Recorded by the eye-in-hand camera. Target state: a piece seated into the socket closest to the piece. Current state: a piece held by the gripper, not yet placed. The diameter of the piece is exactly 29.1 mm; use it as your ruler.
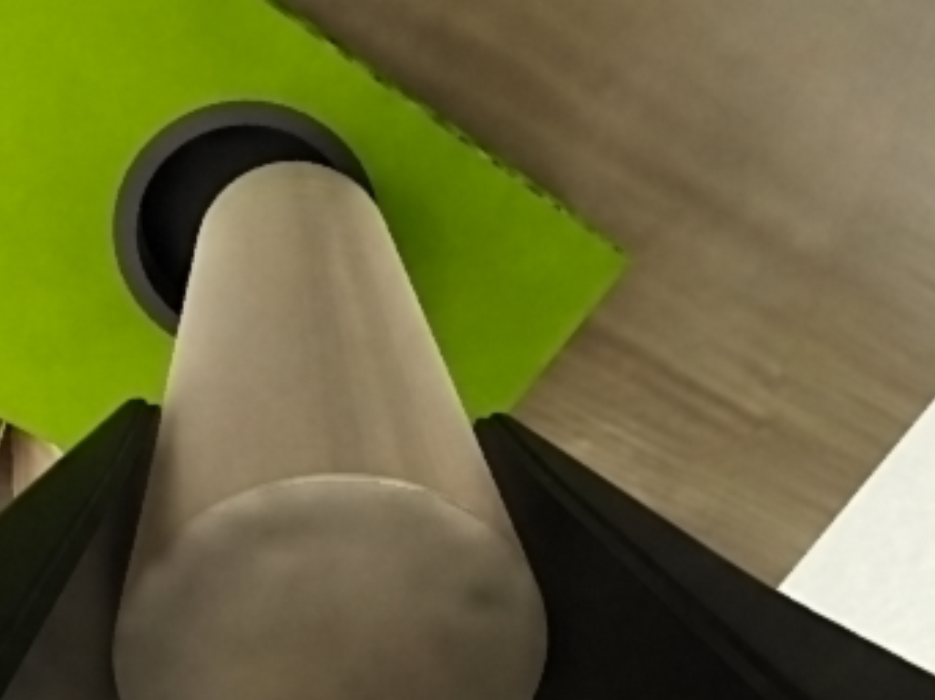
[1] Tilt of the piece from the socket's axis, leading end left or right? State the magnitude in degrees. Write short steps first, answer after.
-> Leading end at [293, 257]
50 mm back along its center line: [308, 406]
If it were straight, that would be at [335, 412]
The difference has a component of 25.3 px left
At about 9.65 px/mm, that's 25.3 / 9.65 = 2.6 mm
Its rear end leans asin(2.6 / 50) = 3° that way, so its leading end points right
Answer: right, 3°

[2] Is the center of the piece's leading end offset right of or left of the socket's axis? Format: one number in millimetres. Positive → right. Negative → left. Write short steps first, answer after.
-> Leading end at [293, 257], socket at [248, 236]
Gap along the axis ≈ 4.4 mm
Pushed straight in, it lands at [291, 248]
Its miss has a component of 39.9 px right
Scale that way ≈ 6.51 px/mm
Offset = 39.9 / 6.51 = 6.1 mm
Answer: 6.1

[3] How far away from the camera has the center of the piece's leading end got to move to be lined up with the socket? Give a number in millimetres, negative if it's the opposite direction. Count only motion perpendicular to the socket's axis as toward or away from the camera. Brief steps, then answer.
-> Leading end at [293, 257], socket at [248, 236]
Gap along the axis ≈ 4.4 mm
Pushed straight in, it lands at [291, 248]
Its miss has a component of 20.0 px farther from the camera
Scale that way ≈ 6.27 px/mm
Offset = 20.0 / 6.27 = 3.2 mm
Answer: -3.2

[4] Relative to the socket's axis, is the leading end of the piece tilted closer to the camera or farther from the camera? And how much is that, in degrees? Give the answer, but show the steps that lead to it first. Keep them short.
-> Leading end at [293, 257]
50 mm back along its center line: [308, 406]
If it were straight, that would be at [335, 412]
The difference has a component of 11.6 px closer to the camera
At about 8.49 px/mm, that's 11.6 / 8.49 = 1.4 mm
Its rear end leans asin(1.4 / 50) = 2° that way, so its leading end points farther from the camera
Answer: farther, 2°

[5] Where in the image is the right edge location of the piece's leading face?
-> [389, 240]

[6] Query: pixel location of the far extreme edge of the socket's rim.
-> [269, 336]

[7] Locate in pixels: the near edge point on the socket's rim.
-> [224, 126]

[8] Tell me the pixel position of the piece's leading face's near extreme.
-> [275, 162]

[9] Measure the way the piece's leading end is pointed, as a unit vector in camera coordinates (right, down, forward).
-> [-0.06, -0.43, 0.90]

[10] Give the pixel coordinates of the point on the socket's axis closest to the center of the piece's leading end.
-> [249, 245]
